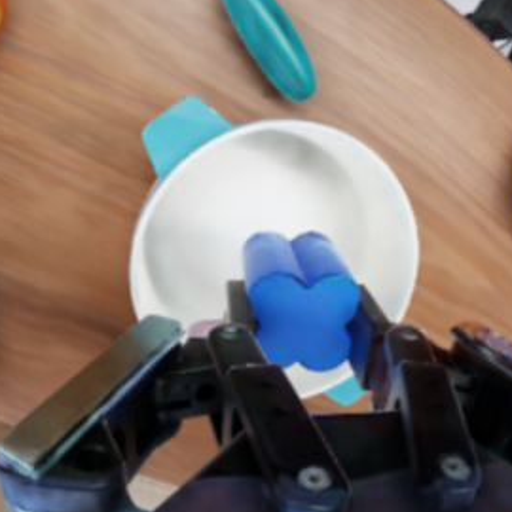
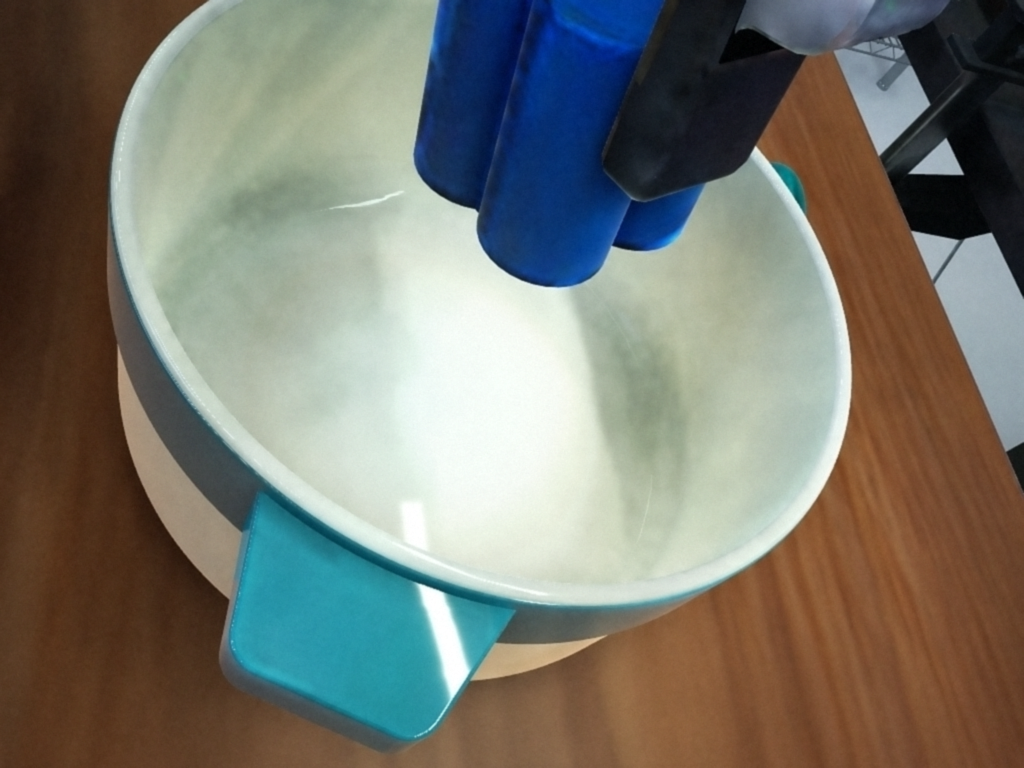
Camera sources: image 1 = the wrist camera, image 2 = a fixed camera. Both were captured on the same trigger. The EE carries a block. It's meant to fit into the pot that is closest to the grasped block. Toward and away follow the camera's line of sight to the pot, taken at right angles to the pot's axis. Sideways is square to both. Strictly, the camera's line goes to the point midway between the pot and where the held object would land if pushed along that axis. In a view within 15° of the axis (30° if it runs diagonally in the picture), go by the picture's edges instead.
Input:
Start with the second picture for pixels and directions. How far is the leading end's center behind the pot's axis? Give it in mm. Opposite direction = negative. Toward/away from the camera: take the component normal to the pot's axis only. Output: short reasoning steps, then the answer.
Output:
The second picture: leading end at (550, 186), pot at (529, 222)
The first picture: leading end at (286, 274), pot at (286, 275)
Let g be the gap along the axis, d the offset away from the second picture's camera, and s the offset to the right in the second picture
s ≈ -0.1 mm
In the second picture it looks 6.4 mm out along the axis: 0.73 g + 0.68 d = 6.4
In the first picture it looks -0.2 mm out along the axis: 0.42 g - 0.89 d + 0.17 s = -0.2
Solving: g = 6.0 mm, d = 3.0 mm
=> +3.0
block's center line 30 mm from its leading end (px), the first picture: (298, 310)
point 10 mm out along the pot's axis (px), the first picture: (293, 284)
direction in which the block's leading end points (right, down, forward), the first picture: [0.03, -0.43, 0.90]
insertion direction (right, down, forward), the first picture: [-0.12, -0.34, 0.93]
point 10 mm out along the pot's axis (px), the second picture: (554, 180)
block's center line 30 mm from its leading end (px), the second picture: (607, 16)
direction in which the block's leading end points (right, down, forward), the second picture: [-0.22, 0.57, 0.79]
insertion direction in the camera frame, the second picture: [-0.37, 0.50, 0.79]
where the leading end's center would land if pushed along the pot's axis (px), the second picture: (535, 211)
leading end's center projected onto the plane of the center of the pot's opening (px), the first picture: (282, 270)

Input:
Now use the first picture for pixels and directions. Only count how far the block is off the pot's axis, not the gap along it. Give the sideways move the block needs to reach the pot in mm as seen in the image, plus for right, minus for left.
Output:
+1.6 mm
